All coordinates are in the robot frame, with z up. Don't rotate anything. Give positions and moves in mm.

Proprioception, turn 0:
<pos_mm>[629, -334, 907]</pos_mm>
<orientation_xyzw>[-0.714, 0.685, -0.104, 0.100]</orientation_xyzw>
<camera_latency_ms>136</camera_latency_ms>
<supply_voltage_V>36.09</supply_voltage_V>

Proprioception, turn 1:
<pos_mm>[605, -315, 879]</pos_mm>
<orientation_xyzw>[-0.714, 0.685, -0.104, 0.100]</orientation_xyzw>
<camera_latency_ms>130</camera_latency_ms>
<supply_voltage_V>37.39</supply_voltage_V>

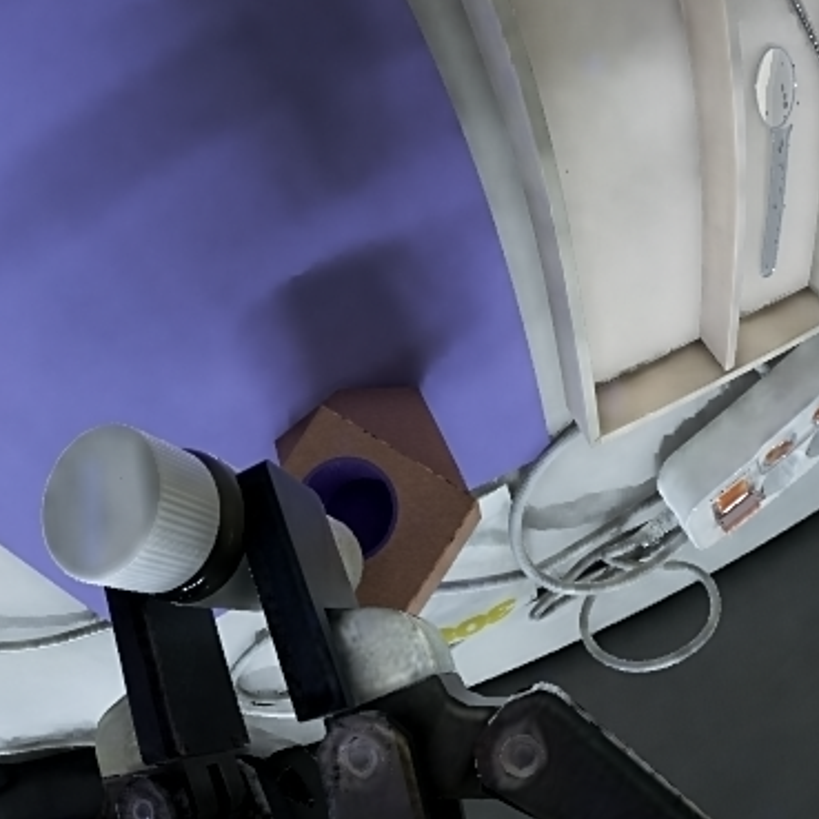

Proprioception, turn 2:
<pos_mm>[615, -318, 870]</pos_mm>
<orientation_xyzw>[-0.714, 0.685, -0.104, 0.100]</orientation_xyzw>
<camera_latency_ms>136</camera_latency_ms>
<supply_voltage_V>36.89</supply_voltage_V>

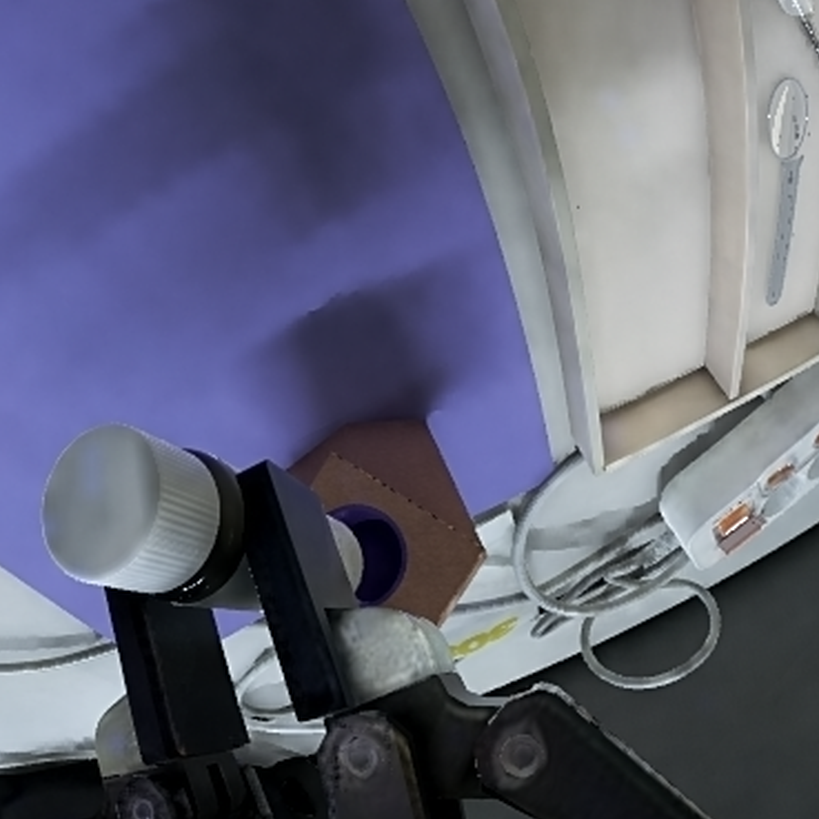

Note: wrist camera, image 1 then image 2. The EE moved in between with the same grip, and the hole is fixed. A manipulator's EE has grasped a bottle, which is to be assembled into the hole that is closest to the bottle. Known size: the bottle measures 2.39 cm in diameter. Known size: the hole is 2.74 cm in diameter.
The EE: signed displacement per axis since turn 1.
[10, -3, -9]

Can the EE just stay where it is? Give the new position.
[615, -318, 870]
